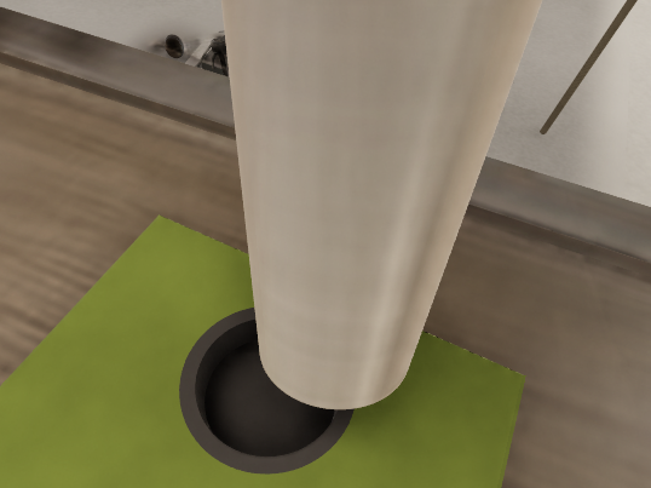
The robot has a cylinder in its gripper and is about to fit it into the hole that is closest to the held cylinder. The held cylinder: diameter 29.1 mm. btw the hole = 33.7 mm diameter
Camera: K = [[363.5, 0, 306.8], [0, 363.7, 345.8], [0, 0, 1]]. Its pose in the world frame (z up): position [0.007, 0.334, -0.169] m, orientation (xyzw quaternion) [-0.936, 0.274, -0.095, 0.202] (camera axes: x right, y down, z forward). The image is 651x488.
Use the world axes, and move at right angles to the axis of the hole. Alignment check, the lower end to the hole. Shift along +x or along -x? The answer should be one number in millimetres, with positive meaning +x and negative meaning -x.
-11.7
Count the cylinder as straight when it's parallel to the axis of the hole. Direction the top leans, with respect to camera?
Away from the camera.
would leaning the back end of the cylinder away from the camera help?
no
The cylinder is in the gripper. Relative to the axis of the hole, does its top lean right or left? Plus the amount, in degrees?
Left, 4°
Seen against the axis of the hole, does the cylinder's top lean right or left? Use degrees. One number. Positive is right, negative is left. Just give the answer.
-4
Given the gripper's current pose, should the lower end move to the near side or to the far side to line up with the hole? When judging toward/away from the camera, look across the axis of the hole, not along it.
Near side
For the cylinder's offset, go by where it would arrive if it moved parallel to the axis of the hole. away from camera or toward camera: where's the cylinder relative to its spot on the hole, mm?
away from camera, 3.1 mm
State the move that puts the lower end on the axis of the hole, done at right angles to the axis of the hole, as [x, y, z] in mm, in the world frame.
[-11.7, 5.6, 0.0]
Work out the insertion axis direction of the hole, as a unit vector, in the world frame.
[0.00, 0.00, -1.00]
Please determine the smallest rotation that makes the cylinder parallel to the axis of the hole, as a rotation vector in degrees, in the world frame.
[15, -7, 0]
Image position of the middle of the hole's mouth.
[269, 381]
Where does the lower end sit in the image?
[334, 346]
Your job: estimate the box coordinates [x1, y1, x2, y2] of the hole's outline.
[195, 317, 342, 456]
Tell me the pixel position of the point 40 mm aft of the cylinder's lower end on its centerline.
[361, 111]
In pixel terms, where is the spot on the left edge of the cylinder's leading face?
[260, 340]
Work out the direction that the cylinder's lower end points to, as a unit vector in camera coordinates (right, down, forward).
[-0.02, 0.68, 0.74]
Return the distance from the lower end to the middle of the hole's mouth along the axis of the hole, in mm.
15.8 mm
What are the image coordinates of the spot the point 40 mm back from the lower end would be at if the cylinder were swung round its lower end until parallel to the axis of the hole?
[389, 168]
